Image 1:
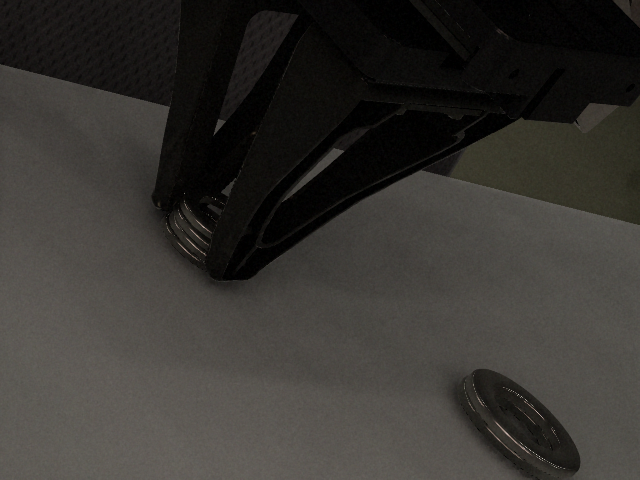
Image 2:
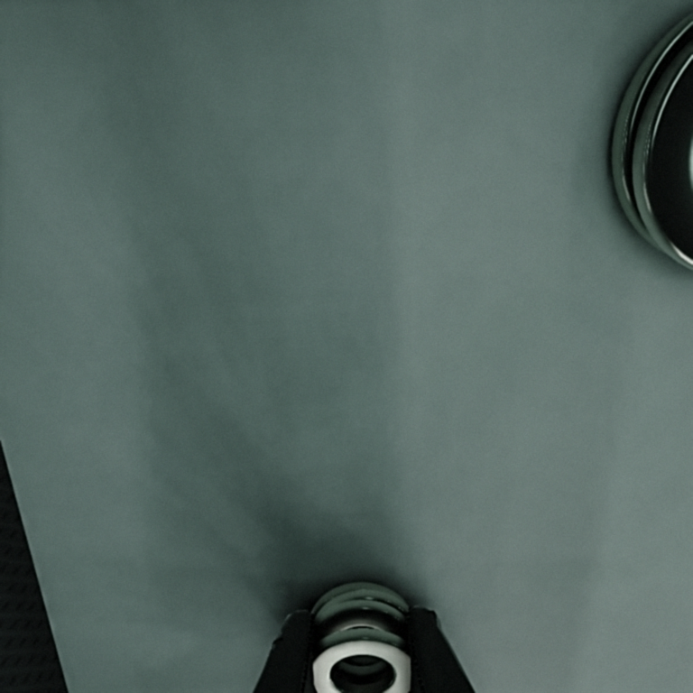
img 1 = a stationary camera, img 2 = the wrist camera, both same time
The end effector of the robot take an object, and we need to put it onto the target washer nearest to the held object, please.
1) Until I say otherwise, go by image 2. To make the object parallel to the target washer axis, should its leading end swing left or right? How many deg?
0°

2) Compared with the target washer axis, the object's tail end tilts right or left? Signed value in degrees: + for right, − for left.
0

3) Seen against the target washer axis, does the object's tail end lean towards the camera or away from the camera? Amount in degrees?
away, 9°
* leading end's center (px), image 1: (216, 219)
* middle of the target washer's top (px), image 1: (212, 226)
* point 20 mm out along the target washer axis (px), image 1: (265, 162)
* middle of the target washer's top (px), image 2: (361, 652)
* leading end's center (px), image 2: (361, 664)
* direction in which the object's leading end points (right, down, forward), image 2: [0.00, -0.43, 0.90]
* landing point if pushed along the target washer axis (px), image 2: (361, 654)
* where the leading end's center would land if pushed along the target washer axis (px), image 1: (210, 226)
